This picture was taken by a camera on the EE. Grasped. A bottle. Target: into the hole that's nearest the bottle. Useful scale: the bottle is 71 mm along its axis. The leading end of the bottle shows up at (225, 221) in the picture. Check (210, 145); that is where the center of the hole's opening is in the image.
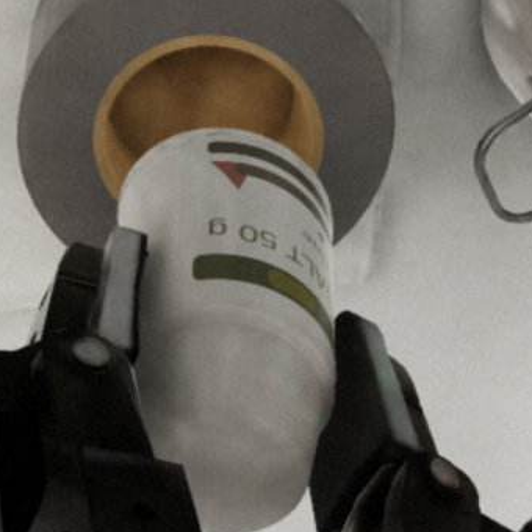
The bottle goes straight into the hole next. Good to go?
No. Tilt the bottle's back end 8° to the right, pivoting on its leading end. Then push it straight in.

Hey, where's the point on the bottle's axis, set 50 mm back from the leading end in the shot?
(217, 393)

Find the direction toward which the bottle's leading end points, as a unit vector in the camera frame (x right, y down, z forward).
[0.01, -0.57, 0.82]

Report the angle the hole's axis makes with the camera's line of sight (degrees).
28°

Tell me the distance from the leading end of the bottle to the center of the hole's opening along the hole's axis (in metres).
0.032 m

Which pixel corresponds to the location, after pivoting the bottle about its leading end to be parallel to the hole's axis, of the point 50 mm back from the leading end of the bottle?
(258, 383)

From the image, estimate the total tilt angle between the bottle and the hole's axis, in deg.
8°
